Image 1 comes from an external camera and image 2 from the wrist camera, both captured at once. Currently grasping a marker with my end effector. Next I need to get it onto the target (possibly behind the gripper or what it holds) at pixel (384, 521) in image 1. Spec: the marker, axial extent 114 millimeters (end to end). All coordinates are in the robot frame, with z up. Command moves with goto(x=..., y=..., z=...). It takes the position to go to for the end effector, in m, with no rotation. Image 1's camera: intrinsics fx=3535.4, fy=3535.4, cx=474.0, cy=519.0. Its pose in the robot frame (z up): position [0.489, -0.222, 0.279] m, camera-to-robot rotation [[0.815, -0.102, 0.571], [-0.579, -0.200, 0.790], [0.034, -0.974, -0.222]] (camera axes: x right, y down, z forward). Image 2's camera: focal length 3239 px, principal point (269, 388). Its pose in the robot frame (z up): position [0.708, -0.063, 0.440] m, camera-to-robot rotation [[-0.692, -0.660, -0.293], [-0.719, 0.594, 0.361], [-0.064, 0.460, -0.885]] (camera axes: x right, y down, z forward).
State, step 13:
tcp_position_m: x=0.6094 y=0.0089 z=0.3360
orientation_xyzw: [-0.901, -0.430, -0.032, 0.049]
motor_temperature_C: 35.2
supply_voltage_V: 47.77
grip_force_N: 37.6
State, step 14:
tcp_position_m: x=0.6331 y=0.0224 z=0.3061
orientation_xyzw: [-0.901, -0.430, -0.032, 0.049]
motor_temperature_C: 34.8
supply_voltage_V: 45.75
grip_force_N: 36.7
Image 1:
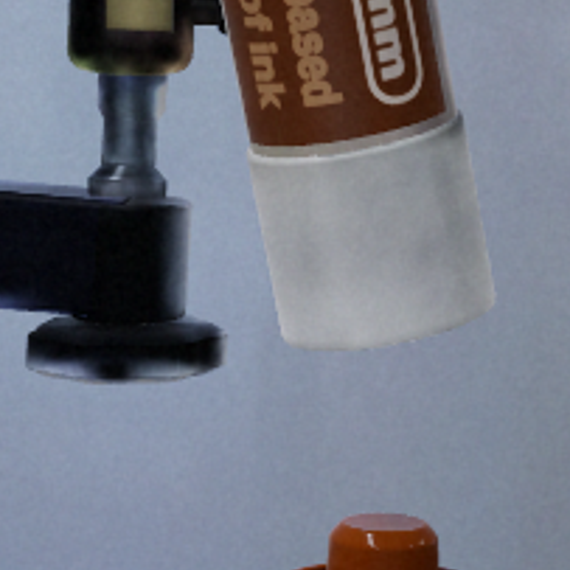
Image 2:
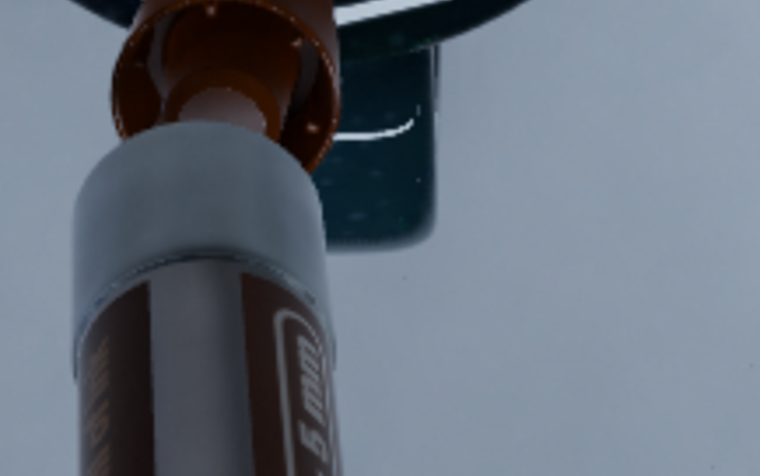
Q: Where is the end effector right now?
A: x=0.6331 y=0.0224 z=0.3061

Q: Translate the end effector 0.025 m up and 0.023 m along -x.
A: goto(x=0.6101, y=0.0224, z=0.3311)

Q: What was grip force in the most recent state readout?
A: 36.7 N
